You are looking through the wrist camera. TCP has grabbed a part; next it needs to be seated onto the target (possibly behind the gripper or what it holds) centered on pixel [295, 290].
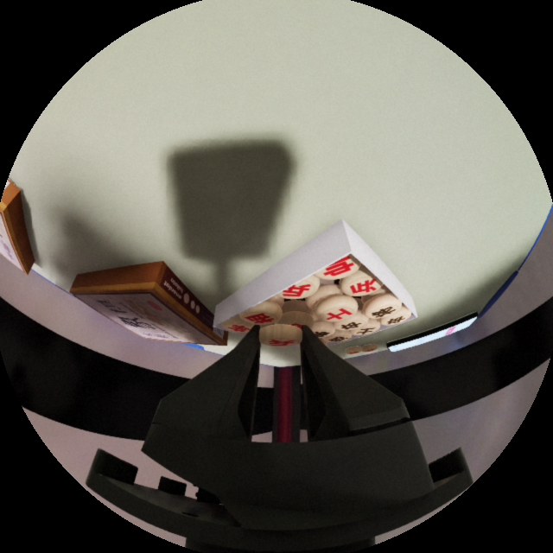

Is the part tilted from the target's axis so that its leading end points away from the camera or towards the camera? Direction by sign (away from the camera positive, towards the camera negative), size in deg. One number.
-1
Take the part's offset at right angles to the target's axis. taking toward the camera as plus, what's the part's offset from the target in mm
-21 mm
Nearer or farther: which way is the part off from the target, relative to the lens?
Farther
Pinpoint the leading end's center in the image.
[280, 329]
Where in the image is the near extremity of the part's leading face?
[279, 323]
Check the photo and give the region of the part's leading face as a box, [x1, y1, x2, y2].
[259, 323, 301, 335]
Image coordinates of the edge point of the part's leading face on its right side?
[302, 329]
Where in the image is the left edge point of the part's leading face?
[259, 329]
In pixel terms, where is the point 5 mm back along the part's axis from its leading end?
[280, 337]
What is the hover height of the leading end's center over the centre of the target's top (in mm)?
15 mm
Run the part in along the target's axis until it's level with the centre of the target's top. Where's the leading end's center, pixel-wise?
[280, 306]
